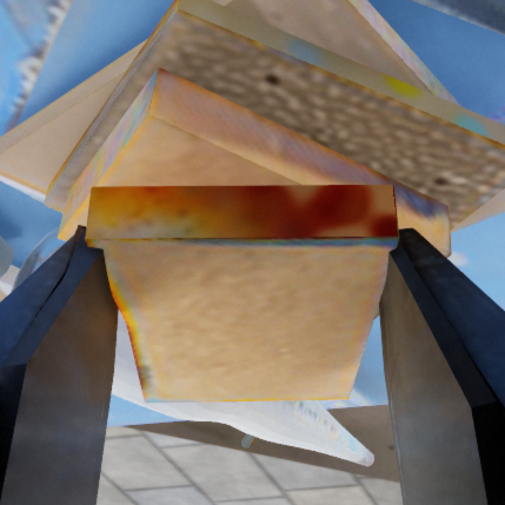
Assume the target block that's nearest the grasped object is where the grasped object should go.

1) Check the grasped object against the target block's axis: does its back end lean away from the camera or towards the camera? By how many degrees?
away, 4°
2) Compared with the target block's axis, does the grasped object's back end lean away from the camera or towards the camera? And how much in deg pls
away, 4°
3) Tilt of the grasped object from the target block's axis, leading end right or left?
left
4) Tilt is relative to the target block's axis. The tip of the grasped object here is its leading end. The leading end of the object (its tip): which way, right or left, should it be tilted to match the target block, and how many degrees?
Right, 5°
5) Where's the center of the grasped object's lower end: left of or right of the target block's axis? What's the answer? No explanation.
left
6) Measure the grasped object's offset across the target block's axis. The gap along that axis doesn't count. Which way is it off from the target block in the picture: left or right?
Left
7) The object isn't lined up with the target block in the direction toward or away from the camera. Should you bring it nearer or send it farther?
Nearer
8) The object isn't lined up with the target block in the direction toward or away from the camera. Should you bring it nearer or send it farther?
Nearer
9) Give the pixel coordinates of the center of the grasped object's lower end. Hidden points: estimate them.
[245, 282]
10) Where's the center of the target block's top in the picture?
[260, 243]
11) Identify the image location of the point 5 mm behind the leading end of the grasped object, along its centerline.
[245, 313]
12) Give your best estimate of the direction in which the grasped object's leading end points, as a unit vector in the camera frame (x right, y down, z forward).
[-0.02, -0.76, 0.65]
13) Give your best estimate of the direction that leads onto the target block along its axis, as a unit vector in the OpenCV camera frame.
[0.07, -0.71, 0.70]
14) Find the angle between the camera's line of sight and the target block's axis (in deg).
57°
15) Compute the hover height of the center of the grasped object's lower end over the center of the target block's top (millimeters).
5.7 mm
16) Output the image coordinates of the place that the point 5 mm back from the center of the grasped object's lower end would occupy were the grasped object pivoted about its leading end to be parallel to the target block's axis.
[242, 312]
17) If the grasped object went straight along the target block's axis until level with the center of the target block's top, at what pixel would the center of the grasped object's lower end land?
[248, 250]
